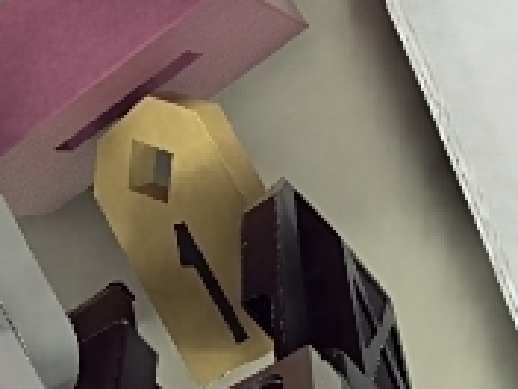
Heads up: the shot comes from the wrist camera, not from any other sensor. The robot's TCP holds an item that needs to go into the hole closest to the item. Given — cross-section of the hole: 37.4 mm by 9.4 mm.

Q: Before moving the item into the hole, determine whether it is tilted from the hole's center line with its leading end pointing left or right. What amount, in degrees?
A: Right, 3 deg

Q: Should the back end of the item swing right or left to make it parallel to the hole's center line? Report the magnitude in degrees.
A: Right, 3 deg

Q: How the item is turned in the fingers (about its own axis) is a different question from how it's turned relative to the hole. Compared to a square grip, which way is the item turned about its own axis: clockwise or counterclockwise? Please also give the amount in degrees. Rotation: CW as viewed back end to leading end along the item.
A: Counterclockwise, 21 deg

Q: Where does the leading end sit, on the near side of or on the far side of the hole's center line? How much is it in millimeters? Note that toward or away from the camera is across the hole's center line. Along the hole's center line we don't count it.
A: Unclear from this view: somewhere between 6.0 mm to the near side and 4.0 mm to the far side. A closer look or another angle would help.

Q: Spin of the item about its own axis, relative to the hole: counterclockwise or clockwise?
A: Counterclockwise

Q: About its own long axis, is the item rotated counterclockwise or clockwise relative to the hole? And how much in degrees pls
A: Counterclockwise, 21 deg

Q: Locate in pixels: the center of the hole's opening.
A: (126,103)

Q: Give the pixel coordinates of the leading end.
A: (133,115)

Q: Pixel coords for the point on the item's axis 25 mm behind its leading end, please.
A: (189,218)

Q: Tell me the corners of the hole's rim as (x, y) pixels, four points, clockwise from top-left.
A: (51,151), (187,50), (203,54), (72,151)

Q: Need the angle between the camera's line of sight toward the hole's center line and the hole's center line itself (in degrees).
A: 74 deg

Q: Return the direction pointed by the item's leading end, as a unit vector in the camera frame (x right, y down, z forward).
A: [-0.49, -0.84, 0.25]

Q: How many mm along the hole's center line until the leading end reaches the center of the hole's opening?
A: 2.9 mm

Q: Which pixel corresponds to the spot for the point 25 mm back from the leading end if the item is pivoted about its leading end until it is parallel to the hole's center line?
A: (195,215)

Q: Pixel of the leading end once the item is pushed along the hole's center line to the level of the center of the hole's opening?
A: (127,103)
